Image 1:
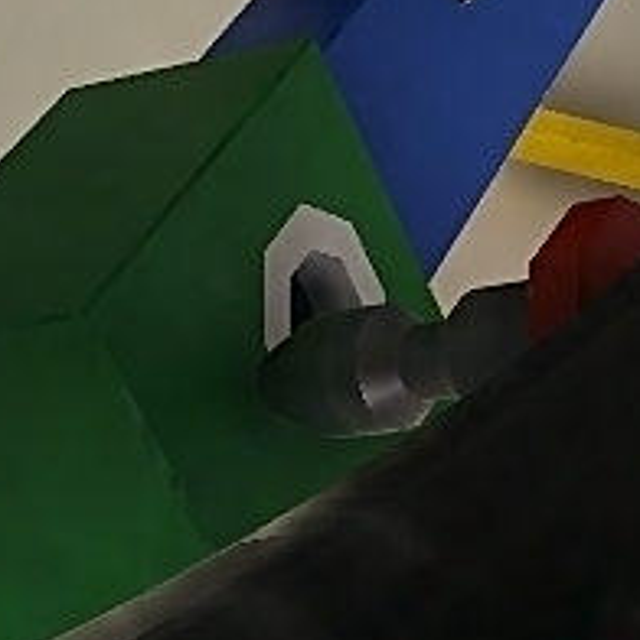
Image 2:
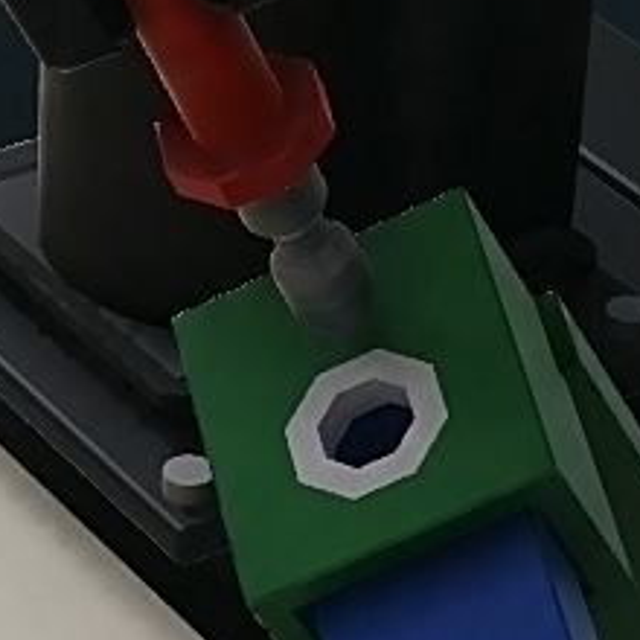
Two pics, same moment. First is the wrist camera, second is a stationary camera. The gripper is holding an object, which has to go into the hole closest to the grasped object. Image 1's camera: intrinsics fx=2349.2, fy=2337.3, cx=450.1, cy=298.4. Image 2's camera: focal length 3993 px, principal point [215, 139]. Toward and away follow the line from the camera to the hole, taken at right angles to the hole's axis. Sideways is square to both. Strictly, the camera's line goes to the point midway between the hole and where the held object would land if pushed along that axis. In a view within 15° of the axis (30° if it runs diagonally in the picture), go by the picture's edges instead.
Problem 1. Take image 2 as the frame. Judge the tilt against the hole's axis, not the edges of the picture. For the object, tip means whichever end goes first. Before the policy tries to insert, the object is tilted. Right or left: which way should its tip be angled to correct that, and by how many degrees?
Right, 5 degrees

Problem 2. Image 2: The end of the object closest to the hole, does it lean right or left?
It leans left.

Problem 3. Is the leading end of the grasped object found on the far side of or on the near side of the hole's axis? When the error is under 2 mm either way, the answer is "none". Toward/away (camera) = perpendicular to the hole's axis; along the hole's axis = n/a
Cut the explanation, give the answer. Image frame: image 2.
Far side

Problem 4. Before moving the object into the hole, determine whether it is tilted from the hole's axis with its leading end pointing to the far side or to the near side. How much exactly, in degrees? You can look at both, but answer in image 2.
4° to the near side
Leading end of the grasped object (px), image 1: [275, 383]
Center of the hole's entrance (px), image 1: [325, 317]
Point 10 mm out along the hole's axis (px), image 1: [496, 292]
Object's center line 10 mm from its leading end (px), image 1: [441, 360]
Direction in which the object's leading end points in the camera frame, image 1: [-0.80, 0.13, 0.59]
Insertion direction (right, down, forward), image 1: [-0.86, 0.12, 0.50]
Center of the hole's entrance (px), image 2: [366, 423]
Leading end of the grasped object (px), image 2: [349, 324]
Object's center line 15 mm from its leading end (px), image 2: [271, 178]
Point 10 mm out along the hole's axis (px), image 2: [307, 342]
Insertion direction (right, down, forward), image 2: [0.41, 0.58, 0.71]
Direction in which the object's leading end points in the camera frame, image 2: [0.36, 0.66, 0.66]
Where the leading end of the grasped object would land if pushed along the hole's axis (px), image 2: [356, 333]
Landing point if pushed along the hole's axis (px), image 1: [254, 386]

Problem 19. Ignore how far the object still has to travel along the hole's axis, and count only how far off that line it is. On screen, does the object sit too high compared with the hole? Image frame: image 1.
No

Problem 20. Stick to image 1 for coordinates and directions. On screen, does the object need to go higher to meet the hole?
Yes
